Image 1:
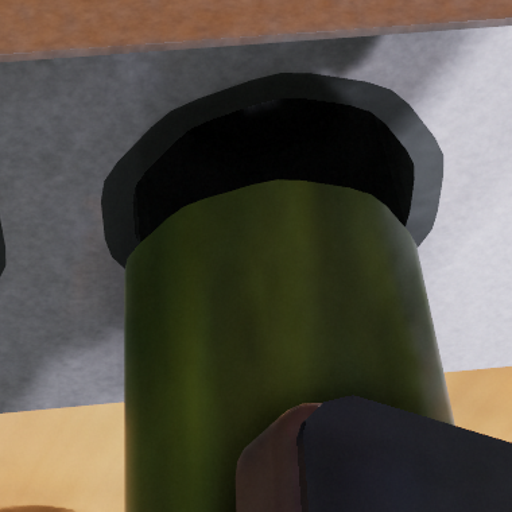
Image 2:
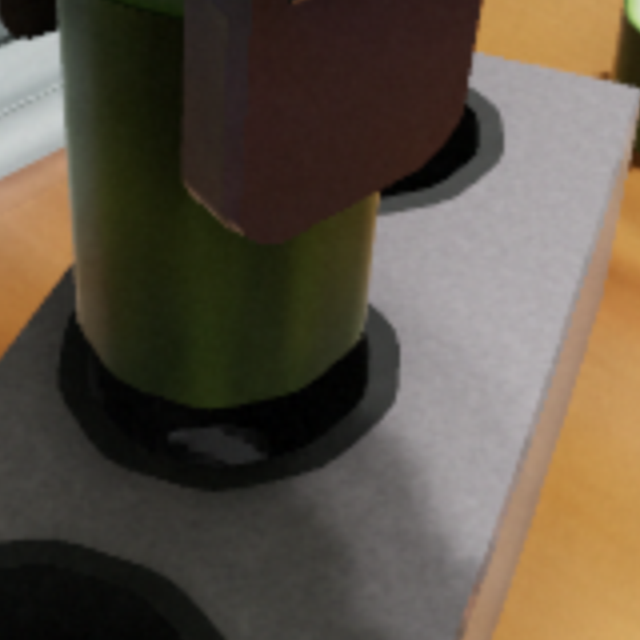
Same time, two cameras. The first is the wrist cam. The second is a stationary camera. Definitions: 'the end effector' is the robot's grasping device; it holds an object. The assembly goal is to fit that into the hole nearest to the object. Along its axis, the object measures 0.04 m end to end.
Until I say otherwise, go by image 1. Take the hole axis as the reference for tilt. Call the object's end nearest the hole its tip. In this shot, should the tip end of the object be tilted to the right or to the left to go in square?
It should be tilted to the left.
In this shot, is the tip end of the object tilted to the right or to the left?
It's tilted to the right.
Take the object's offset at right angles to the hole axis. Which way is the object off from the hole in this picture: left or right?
left
